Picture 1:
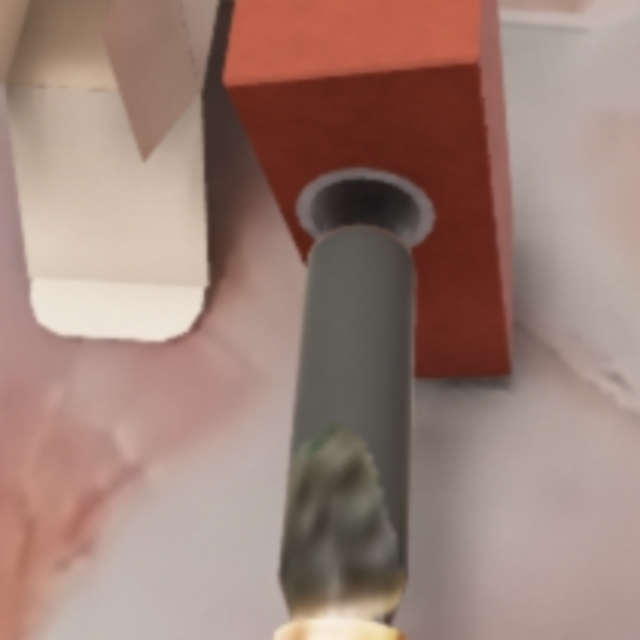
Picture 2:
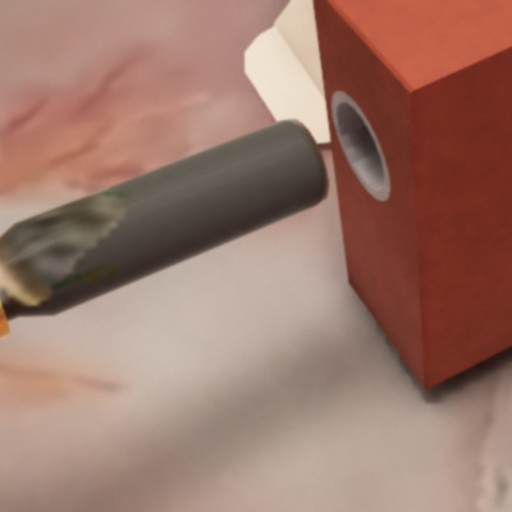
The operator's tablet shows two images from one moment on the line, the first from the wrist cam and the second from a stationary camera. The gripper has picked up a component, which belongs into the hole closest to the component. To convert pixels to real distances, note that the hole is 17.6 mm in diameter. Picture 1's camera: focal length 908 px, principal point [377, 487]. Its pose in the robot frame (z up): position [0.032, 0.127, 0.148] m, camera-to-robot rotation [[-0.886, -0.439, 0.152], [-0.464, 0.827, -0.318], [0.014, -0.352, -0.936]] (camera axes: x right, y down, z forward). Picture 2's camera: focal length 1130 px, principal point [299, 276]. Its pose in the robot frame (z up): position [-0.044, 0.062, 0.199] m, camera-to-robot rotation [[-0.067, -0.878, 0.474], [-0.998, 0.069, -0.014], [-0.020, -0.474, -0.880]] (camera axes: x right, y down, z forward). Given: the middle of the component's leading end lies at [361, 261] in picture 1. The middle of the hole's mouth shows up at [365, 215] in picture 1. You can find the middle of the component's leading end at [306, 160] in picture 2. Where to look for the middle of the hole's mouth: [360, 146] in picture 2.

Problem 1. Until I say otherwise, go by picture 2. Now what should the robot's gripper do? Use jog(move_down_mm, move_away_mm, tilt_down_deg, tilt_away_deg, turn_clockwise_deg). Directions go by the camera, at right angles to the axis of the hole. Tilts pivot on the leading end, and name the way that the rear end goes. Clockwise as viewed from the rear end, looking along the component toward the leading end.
jog(1.7, 3.2, 2, 7, 0)
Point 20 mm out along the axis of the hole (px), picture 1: [356, 325]
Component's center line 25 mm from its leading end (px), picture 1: [353, 401]
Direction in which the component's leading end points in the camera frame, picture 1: [0.04, -0.89, 0.46]
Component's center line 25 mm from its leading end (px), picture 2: [180, 210]
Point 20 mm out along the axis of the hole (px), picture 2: [262, 190]
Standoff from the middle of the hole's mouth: 11.1 mm
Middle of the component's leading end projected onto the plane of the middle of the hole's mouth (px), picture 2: [361, 135]
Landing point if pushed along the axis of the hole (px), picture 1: [366, 200]

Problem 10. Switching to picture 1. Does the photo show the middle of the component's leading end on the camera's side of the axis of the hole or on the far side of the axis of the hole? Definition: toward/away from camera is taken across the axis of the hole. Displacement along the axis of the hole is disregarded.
Camera's side

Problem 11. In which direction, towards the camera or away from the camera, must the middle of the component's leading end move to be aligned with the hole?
Away
